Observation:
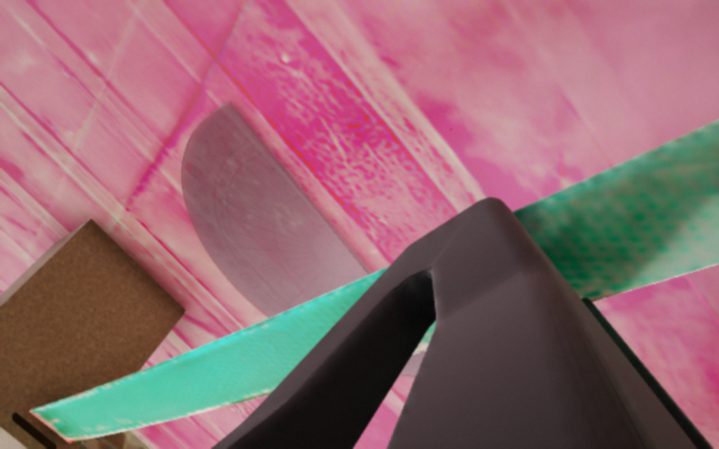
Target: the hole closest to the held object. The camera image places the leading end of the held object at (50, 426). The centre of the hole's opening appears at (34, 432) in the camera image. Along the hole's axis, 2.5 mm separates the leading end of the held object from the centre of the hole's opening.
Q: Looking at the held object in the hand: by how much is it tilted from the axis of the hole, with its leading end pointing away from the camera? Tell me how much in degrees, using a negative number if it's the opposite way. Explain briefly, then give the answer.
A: If it were straight, the held object would be seen about 19° from end-on
It's seen about 18° from end-on
Its tail end leans 19 - 18 = 1° towards the camera, so its leading end points away from the camera
So: +1
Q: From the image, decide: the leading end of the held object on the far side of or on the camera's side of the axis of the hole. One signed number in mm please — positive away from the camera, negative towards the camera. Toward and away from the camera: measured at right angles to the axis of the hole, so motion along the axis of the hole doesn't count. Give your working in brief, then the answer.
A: Leading end at (50, 426), hole at (34, 432)
Gap along the axis ≈ 2.5 mm
Pushed straight in, it lands at (47, 426)
Its miss has a component of 13.1 px away from the camera
Scale that way ≈ 3.52 px/mm
Offset = 13.1 / 3.52 = 3.7 mm
So: +3.7
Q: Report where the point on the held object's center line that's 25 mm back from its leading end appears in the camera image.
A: (80, 414)
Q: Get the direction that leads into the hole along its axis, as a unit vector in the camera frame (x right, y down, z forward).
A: [-0.66, 0.26, 0.70]
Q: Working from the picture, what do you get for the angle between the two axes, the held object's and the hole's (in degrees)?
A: 4
